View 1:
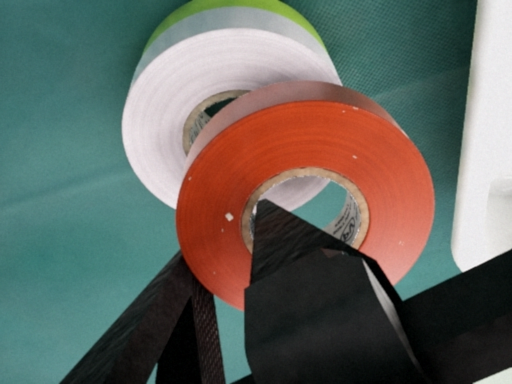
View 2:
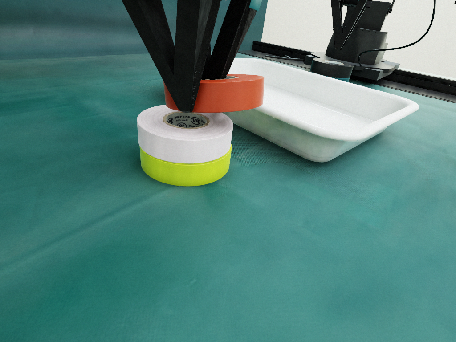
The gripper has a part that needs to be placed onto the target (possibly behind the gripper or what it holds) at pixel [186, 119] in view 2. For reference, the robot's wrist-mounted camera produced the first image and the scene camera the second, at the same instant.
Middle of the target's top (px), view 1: (238, 141)
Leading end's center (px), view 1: (297, 193)
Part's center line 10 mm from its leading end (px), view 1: (301, 209)
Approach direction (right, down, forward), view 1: [-0.07, -0.63, 0.77]
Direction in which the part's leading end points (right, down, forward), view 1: [-0.03, -0.48, 0.87]
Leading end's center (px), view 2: (214, 103)
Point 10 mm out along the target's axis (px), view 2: (186, 107)
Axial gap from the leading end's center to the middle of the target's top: 16 mm
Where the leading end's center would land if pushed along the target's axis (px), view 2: (213, 121)
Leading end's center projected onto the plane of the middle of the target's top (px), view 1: (292, 165)
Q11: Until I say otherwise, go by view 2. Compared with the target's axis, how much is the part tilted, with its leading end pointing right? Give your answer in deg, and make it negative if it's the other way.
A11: 7
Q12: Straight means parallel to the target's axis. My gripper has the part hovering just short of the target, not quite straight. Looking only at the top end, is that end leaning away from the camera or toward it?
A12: Away from the camera.
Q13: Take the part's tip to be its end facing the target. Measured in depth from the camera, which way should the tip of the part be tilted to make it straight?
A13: Away from the camera
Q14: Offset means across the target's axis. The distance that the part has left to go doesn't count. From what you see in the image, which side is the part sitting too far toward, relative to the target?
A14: The right
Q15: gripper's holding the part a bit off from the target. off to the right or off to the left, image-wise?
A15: to the right
